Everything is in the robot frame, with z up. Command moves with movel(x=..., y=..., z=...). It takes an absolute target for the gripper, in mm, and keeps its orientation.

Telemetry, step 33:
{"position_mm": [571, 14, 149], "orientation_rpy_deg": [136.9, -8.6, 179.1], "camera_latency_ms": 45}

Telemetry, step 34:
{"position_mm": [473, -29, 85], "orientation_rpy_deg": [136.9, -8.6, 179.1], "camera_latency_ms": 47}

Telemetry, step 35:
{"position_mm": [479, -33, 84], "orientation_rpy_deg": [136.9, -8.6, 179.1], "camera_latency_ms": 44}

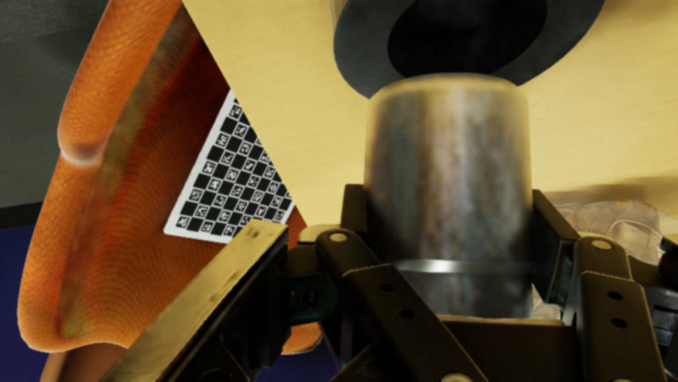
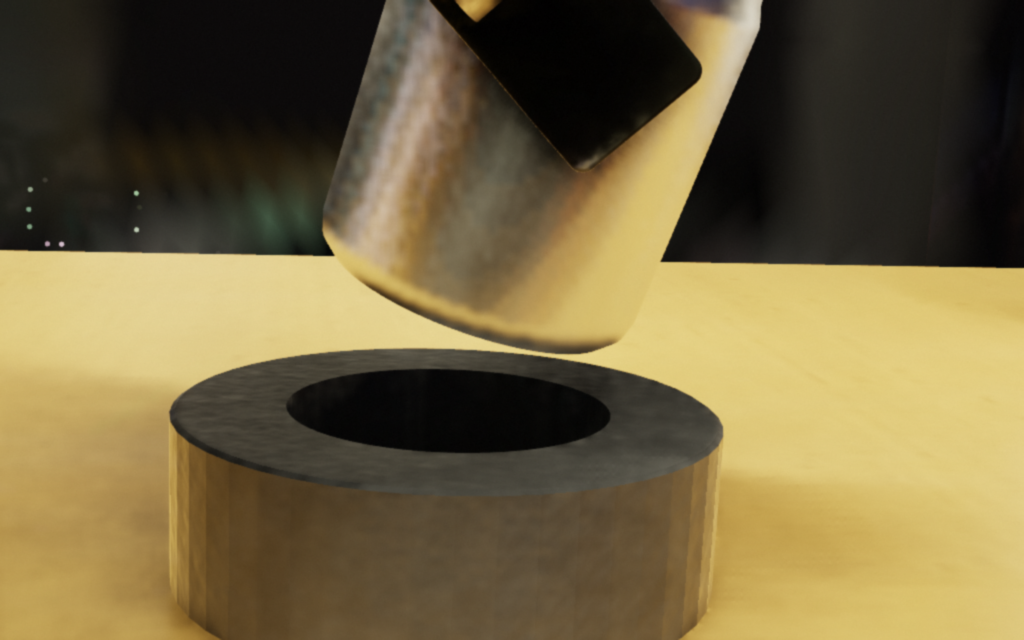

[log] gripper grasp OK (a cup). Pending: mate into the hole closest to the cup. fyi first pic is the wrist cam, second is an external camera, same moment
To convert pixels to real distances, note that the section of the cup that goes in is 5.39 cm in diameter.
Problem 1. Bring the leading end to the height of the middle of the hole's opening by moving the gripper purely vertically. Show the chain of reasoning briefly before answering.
Now at [479, -33, 84]
Move by [0, 0, -22]
x: 479 + 0 = 479
y: -33 + 0 = -33
z: 84 - 22 = 62
Final answer: movel(x=479, y=-33, z=62)
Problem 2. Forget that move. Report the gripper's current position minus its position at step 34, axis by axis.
[6, -4, -1]
